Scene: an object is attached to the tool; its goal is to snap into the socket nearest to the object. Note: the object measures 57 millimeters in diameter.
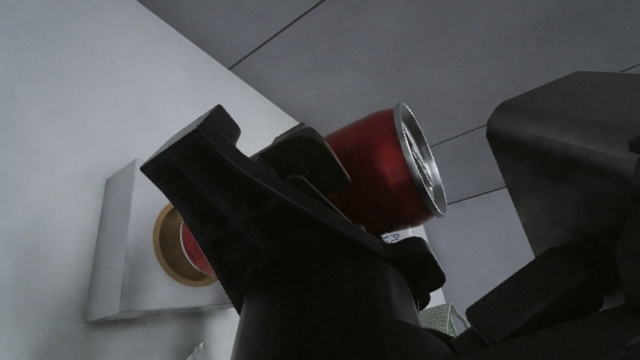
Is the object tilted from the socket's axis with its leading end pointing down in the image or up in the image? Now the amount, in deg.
up, 1 deg

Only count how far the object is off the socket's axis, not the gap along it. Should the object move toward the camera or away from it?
away

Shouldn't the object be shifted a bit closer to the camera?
No

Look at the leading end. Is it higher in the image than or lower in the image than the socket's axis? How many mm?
lower, 2.5 mm
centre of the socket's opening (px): [198, 239]
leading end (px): [212, 237]
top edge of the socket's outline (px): [184, 202]
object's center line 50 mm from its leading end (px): [267, 217]
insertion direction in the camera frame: [-0.82, 0.35, 0.46]
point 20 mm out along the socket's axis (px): [216, 232]
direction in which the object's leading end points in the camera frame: [-0.82, 0.33, 0.46]
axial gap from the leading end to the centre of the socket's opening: 22.2 mm
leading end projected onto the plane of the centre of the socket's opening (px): [192, 245]
